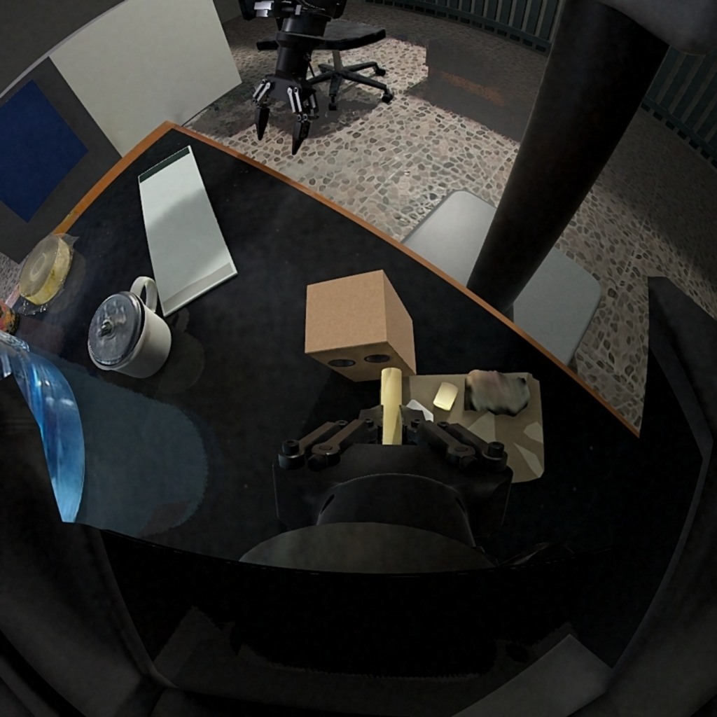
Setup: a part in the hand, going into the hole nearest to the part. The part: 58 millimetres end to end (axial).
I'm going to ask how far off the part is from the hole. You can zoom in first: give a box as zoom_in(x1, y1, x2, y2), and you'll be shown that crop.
zoom_in(320, 310, 440, 430)
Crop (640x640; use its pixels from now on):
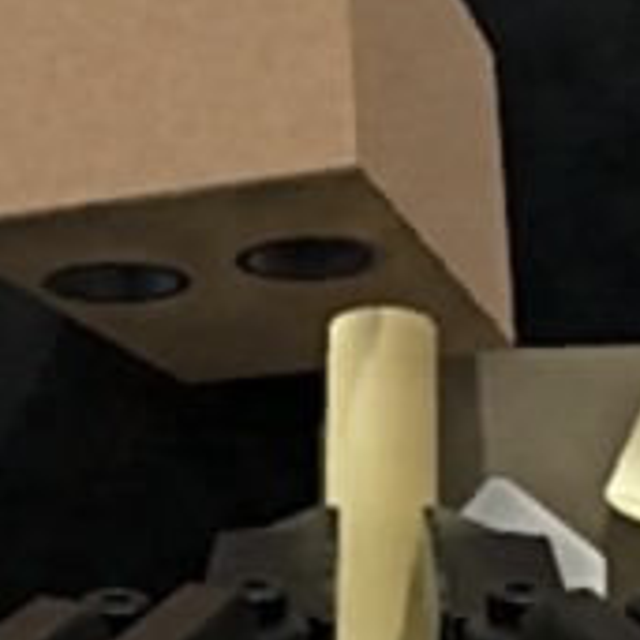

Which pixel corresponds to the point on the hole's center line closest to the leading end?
(314,329)

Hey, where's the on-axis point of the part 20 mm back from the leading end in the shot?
(381,472)

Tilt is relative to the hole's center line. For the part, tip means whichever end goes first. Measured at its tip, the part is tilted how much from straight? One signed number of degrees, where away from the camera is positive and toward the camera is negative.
+7°

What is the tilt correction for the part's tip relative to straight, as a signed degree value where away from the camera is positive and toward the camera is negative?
-7°

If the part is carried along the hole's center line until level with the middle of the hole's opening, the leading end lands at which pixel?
(378,257)

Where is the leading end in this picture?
(382,327)

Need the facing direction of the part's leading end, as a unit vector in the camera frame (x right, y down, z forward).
[0.04, -0.91, 0.40]

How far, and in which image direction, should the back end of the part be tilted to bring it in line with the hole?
3° to the right

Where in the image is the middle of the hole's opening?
(311,259)

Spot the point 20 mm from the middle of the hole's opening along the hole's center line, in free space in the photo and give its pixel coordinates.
(317,406)
